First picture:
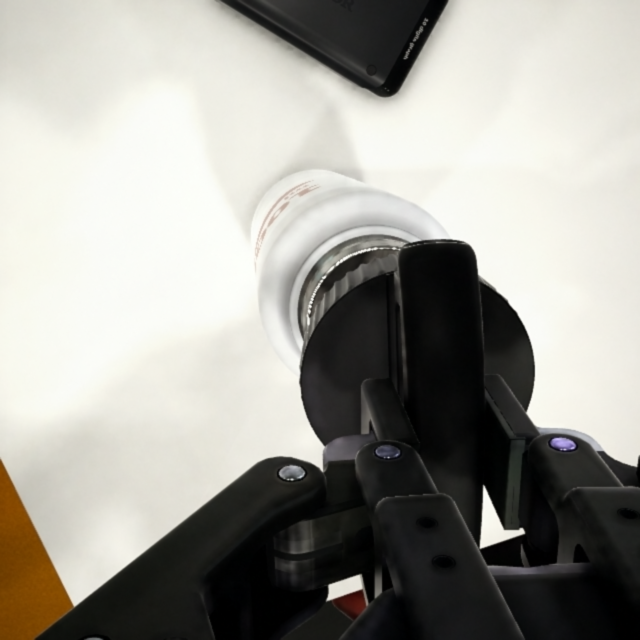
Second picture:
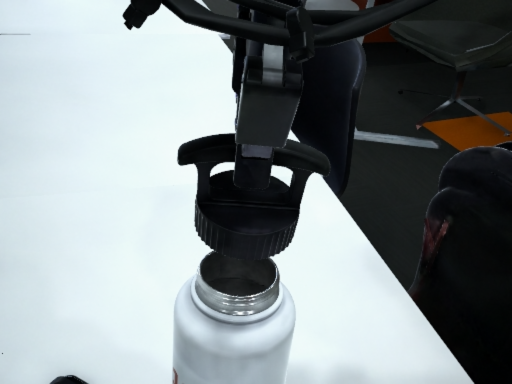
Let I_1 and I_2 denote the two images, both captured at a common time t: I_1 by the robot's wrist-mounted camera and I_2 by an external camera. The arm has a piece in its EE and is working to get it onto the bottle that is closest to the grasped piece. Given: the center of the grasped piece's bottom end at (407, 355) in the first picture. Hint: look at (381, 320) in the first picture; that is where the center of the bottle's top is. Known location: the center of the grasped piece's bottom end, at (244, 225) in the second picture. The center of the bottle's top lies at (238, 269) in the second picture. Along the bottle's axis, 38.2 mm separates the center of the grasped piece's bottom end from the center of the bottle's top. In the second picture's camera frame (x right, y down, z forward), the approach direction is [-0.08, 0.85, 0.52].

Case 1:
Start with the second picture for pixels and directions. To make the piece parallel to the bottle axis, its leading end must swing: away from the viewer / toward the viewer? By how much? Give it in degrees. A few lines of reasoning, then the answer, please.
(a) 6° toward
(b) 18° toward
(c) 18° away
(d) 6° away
Leading end at (244, 225)
30 mm back along its center line: (249, 190)
If it were straight, that would be at (248, 187)
The difference has a component of 2.4 px toward the viewer
At about 0.8 px/mm, that's 2.4 / 0.8 = 3.0 mm
Its rear end leans asin(3.0 / 30) = 6° that way, so its leading end points away from the viewer
Answer: a
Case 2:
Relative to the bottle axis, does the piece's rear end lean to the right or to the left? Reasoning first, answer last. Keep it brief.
Leading end at (244, 225)
30 mm back along its center line: (249, 190)
If it were straight, that would be at (248, 187)
The difference has a component of 2.2 px to the right
At about 1.54 px/mm, that's 2.2 / 1.54 = 1.4 mm
Its rear end leans asin(1.4 / 30) = 3° that way, so its leading end points to the left
Answer: Right
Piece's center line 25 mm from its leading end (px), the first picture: (419, 386)
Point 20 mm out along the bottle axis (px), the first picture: (393, 335)
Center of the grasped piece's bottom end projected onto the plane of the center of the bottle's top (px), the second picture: (240, 269)
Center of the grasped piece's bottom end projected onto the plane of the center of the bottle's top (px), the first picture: (383, 323)
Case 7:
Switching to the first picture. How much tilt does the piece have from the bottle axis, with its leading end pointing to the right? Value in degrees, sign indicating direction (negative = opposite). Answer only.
+6
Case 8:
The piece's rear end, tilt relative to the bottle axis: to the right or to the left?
Left
